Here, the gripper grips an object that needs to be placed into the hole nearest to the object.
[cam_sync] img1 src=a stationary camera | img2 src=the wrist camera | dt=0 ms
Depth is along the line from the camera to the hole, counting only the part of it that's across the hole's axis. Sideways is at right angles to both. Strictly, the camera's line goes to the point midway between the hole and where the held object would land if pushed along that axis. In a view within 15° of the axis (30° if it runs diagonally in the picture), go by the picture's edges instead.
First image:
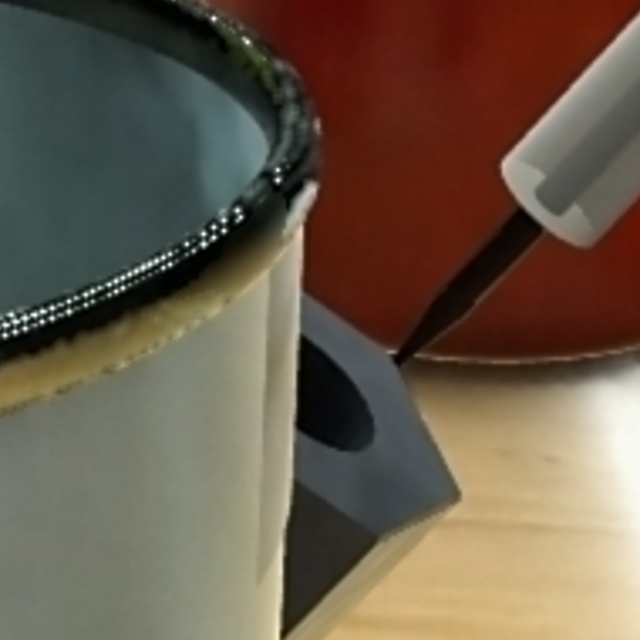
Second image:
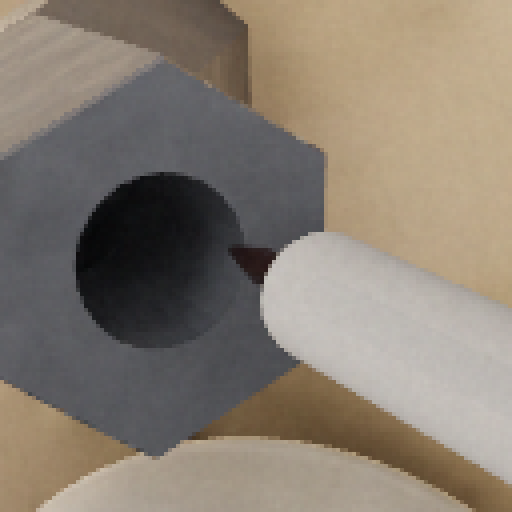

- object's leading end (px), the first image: (396, 363)
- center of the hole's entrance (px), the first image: (304, 384)
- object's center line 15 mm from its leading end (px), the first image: (538, 213)
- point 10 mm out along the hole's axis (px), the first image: (395, 286)
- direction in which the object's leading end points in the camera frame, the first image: [-0.64, 0.66, 0.39]
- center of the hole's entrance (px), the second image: (161, 261)
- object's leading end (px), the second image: (234, 250)
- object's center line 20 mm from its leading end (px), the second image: (347, 309)
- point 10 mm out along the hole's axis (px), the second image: (208, 288)
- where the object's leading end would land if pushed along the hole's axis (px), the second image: (207, 237)
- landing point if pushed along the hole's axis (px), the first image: (346, 415)

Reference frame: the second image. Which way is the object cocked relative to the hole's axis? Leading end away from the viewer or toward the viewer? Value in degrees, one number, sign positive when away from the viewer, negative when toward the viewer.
0.0

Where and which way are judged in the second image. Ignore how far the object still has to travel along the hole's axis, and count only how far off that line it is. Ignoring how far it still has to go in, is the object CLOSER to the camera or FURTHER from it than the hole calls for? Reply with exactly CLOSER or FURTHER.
FURTHER

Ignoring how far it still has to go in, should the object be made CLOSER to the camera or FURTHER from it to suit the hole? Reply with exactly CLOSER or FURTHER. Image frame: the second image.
CLOSER

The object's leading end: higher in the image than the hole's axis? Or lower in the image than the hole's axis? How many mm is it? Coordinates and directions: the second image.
higher, 3.0 mm

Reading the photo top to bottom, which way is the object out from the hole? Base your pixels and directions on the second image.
Toward the top
